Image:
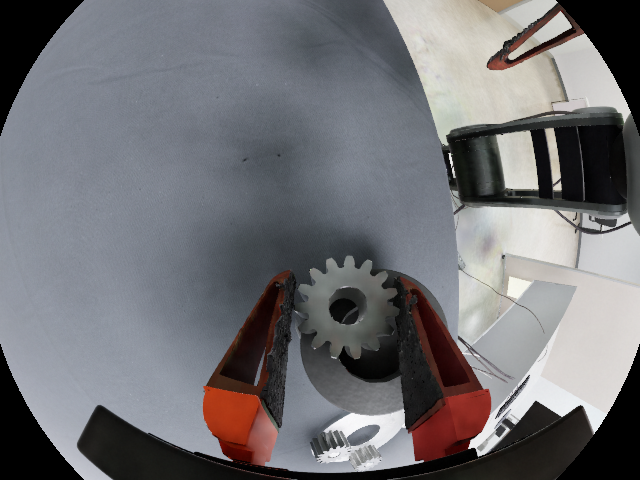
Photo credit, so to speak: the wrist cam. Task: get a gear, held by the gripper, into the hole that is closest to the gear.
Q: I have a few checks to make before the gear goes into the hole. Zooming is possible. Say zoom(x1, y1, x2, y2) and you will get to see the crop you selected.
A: zoom(240, 150, 530, 440)
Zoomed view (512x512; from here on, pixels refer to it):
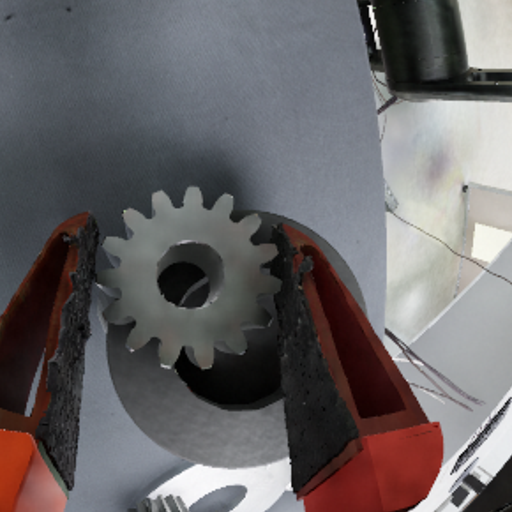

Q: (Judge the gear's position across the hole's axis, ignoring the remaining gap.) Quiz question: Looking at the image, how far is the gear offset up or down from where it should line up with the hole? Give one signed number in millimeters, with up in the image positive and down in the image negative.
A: +14.7 mm

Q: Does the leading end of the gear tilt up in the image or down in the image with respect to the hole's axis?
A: up
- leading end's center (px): x=182, y=288
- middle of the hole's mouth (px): x=244, y=337
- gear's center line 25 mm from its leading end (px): x=190, y=274
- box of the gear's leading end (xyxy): [108, 216, 256, 362]
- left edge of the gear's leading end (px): x=106, y=288
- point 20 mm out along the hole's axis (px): x=258, y=333
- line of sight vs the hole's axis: 10°

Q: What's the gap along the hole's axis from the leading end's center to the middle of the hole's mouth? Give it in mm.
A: Can't tell exactly when looking along the axis: about 1 to 14 mm. A side view would help.
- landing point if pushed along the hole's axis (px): x=182, y=290
